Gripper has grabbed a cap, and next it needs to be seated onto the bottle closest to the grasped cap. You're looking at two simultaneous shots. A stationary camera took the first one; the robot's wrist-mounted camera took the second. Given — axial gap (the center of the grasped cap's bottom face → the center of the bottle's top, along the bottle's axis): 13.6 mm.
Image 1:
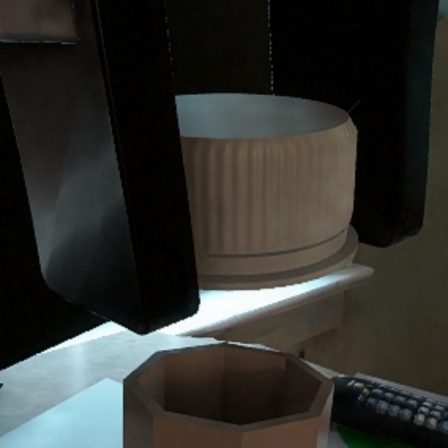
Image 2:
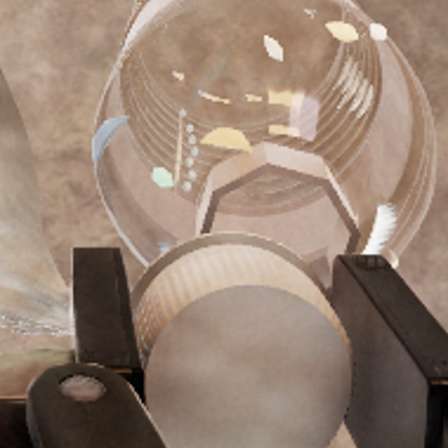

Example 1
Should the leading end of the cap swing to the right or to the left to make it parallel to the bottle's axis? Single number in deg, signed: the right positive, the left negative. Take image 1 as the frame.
-5
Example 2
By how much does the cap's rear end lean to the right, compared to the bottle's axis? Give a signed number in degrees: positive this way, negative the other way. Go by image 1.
-5
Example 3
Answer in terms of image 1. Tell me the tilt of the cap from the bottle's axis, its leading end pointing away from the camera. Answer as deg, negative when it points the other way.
8
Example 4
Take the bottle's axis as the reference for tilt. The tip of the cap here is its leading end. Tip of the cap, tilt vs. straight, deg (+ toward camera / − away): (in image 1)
-8°
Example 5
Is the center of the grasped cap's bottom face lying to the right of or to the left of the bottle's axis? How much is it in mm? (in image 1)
0.7 mm left
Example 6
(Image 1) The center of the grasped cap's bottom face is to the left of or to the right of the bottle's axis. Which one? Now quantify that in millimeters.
0.7 mm left
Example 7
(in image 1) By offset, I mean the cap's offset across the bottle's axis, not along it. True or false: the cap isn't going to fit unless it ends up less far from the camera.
True
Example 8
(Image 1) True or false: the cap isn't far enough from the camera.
False
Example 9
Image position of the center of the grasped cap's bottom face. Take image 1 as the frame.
(235, 242)
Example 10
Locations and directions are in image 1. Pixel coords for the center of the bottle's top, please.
(231, 381)
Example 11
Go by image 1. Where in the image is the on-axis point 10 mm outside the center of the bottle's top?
(237, 298)
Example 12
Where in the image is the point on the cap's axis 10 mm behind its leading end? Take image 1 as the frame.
(233, 162)
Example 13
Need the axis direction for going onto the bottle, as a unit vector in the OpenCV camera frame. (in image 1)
[-0.09, 0.93, 0.36]
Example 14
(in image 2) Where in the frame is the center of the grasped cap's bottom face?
(227, 334)
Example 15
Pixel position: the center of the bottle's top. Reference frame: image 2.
(277, 240)
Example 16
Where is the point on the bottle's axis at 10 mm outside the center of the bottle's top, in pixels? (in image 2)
(282, 266)
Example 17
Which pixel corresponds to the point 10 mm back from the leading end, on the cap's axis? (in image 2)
(240, 365)
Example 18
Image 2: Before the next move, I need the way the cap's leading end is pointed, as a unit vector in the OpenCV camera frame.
[0.00, -0.12, 0.99]
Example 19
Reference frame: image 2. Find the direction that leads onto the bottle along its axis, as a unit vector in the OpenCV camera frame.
[0.15, -0.16, 0.98]
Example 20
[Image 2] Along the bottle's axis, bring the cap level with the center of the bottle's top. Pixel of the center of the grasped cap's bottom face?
(225, 295)
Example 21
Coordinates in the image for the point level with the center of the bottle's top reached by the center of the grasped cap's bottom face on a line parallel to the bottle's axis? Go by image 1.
(228, 343)
